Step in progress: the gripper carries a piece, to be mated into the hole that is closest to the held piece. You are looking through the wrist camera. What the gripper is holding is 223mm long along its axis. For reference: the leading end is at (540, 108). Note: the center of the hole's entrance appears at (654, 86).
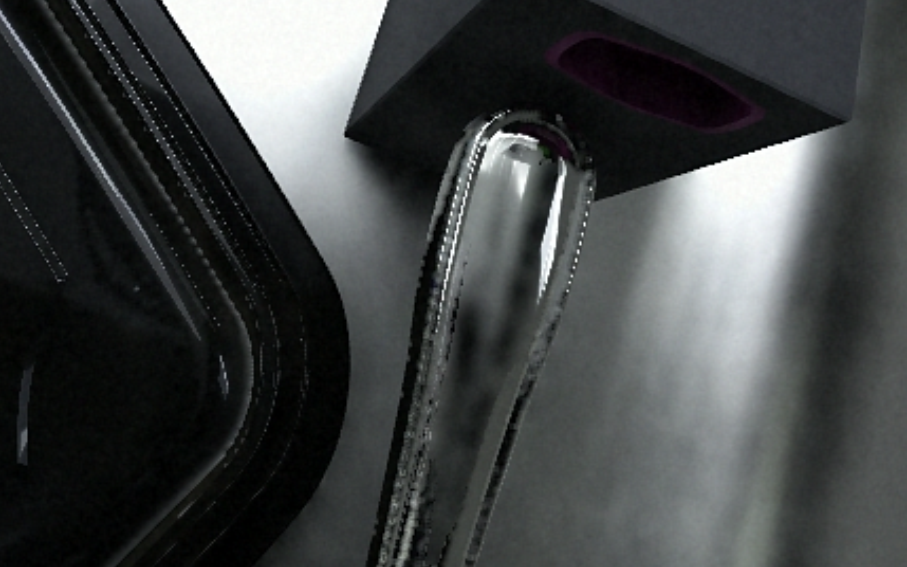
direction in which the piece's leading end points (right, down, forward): [0.27, -0.93, 0.25]
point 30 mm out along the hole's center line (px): (605, 321)
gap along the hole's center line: 2.1 mm
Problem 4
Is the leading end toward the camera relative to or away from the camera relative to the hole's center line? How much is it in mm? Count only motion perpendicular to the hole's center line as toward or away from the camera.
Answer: away, 9.6 mm
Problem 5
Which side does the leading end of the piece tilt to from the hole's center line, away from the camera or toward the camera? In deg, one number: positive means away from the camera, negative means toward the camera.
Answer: -4
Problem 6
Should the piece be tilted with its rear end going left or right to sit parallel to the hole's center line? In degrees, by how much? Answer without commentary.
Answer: right, 1°
